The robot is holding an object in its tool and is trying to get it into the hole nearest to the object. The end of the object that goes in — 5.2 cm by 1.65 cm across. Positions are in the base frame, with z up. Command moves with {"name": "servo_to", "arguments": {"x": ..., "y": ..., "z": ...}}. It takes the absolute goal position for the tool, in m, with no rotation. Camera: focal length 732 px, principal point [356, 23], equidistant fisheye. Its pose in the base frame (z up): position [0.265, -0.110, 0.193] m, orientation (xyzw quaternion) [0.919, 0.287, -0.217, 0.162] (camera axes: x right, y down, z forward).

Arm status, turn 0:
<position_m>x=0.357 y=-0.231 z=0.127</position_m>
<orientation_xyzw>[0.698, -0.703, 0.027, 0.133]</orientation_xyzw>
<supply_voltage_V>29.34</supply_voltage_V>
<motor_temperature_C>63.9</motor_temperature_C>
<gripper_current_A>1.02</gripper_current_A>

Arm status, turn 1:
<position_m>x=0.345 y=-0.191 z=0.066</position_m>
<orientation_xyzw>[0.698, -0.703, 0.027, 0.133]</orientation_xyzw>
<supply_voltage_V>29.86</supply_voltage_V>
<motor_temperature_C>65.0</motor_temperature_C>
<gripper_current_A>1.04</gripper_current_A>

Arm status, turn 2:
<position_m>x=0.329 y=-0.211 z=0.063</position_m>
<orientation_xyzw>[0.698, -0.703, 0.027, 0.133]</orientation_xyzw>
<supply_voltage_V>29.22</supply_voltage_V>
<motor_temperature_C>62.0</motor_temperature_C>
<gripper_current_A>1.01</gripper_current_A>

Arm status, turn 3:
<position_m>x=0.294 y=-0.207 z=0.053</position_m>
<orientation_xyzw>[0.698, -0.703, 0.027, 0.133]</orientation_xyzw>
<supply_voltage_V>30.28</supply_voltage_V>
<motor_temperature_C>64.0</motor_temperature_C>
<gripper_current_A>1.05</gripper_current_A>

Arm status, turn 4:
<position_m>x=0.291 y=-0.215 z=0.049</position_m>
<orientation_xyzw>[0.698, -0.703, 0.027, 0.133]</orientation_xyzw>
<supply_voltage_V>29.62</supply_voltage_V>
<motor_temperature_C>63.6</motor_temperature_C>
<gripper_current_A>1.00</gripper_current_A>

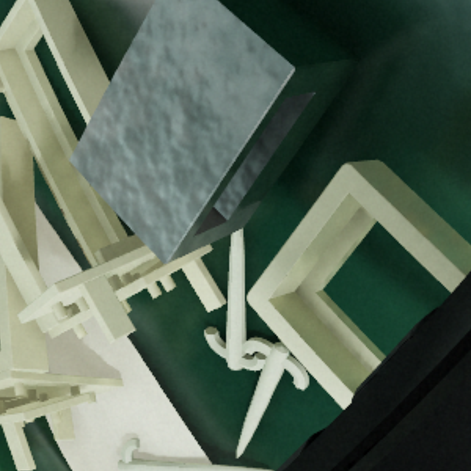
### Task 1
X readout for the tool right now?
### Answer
0.291
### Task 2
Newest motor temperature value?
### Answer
63.6 C
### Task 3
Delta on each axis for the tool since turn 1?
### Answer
x=-0.054 y=-0.024 z=-0.017
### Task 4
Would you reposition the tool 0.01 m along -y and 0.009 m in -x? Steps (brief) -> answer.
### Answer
Now at x=0.291 y=-0.215 z=0.049
Move by x=-0.009 y=-0.010 z=0.000
x: 0.291 - 0.009 = 0.282
y: -0.215 - 0.010 = -0.225
z: 0.049 + 0.000 = 0.049
So: {"name": "servo_to", "arguments": {"x": 0.282, "y": -0.225, "z": 0.049}}
